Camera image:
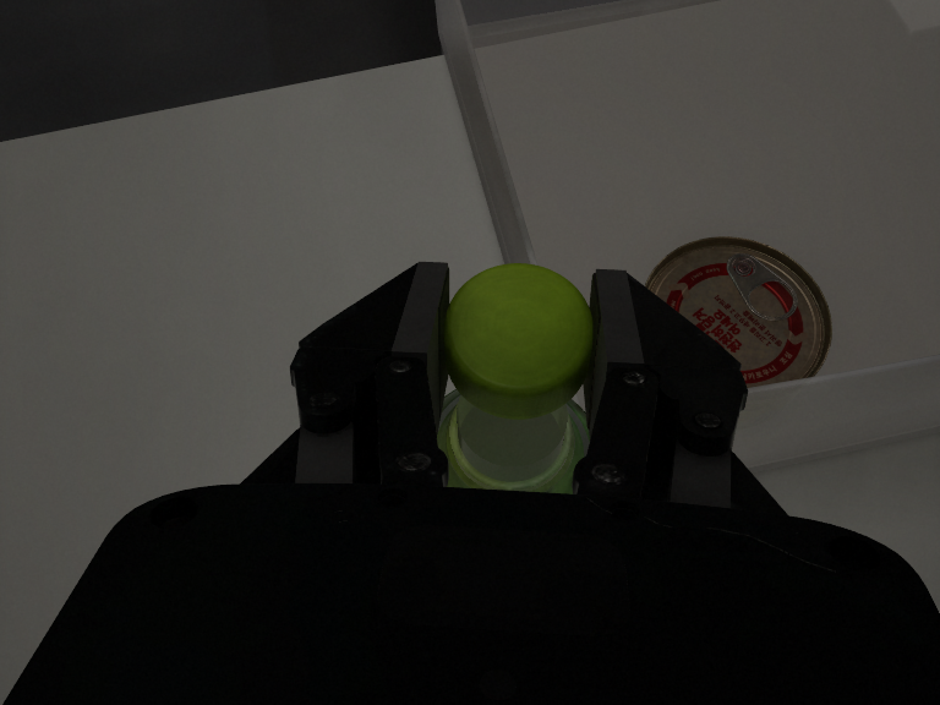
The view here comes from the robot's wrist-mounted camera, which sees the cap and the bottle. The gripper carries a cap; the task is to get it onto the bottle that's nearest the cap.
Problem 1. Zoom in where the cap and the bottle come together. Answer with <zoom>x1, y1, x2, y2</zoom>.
<zoom>350, 240, 650, 540</zoom>
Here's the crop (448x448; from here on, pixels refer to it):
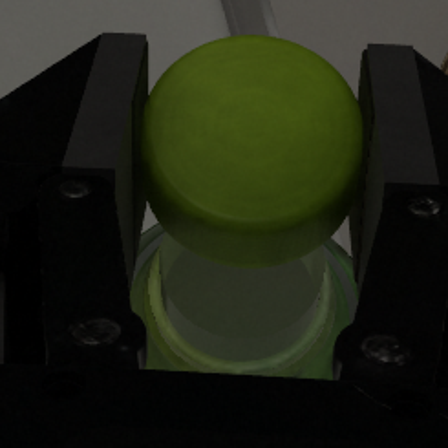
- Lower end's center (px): (249, 167)
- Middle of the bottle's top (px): (242, 260)
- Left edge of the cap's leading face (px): (141, 159)
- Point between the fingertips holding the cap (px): (252, 127)
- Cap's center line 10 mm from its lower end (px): (251, 134)
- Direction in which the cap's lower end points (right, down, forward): [0.03, 0.43, 0.90]
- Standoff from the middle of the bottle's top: 25.0 mm
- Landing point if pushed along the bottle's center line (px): (244, 239)
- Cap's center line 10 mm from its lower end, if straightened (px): (252, 133)

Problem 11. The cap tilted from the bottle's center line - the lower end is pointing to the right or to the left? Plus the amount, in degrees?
Right, 1°

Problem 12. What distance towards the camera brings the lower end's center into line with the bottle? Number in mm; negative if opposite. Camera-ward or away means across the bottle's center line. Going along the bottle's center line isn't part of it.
3.5

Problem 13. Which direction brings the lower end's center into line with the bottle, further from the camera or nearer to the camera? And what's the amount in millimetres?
Nearer, 3.5 mm

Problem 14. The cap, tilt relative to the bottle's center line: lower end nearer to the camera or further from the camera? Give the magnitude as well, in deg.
Further, 1°
